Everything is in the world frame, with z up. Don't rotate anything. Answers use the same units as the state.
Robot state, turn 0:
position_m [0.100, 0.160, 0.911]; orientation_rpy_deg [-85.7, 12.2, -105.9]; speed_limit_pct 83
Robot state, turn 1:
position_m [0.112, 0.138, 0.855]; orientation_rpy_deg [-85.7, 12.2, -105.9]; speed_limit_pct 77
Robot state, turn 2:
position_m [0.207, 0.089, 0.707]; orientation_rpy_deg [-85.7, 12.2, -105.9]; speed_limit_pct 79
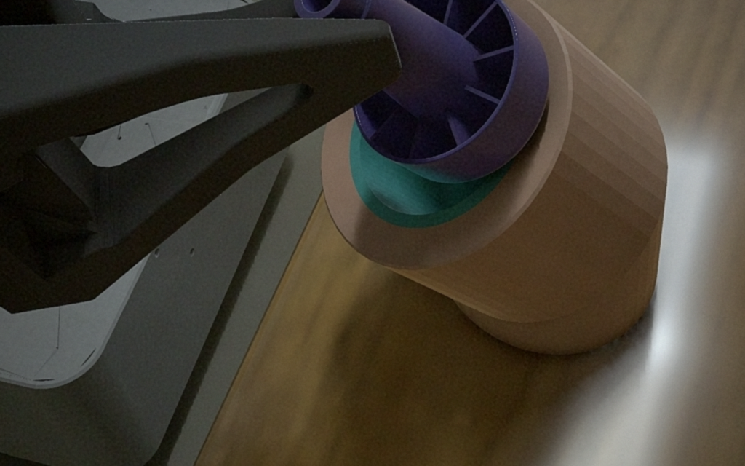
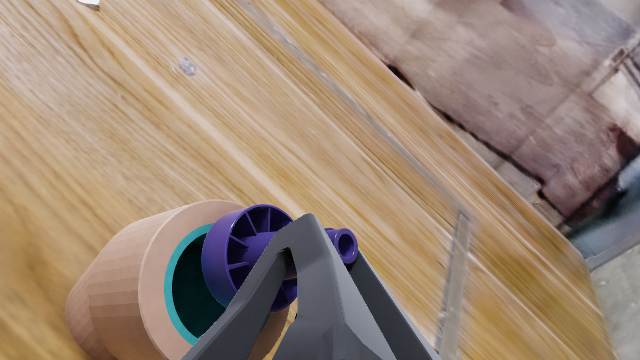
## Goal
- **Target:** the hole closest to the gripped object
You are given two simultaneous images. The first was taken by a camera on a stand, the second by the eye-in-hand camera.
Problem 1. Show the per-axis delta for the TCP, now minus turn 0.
[0.107, -0.071, -0.204]
